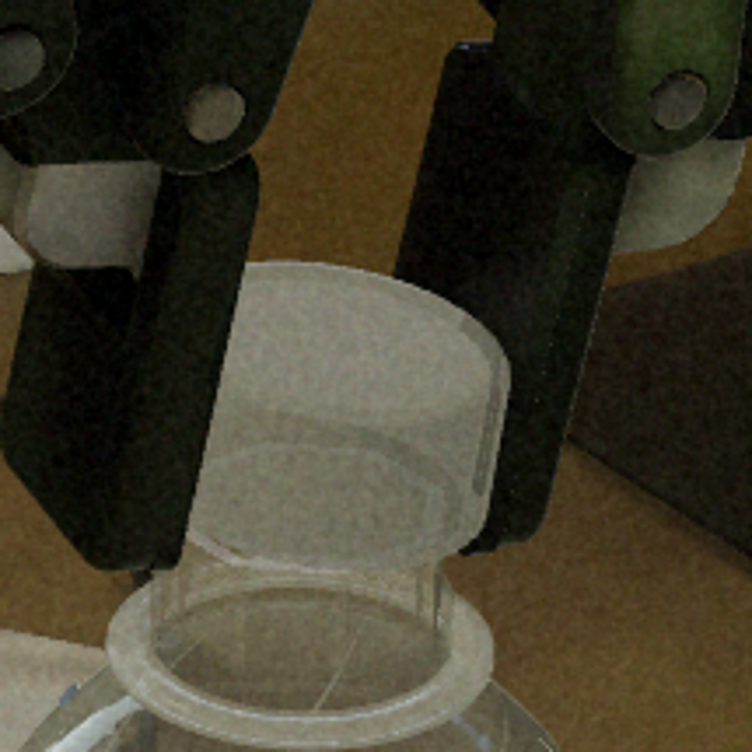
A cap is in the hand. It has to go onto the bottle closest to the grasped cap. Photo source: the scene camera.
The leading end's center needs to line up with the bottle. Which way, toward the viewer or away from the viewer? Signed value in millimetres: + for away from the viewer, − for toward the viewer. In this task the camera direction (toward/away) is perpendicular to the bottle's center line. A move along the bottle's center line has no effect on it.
3

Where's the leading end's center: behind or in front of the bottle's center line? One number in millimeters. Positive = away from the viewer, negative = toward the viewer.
-3
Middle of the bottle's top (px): (304, 507)
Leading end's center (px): (309, 484)
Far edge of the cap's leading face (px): (311, 404)
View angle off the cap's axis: 63°
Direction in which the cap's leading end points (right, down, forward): [-0.15, 0.89, 0.42]
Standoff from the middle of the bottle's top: 4 mm
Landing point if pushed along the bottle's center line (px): (307, 524)
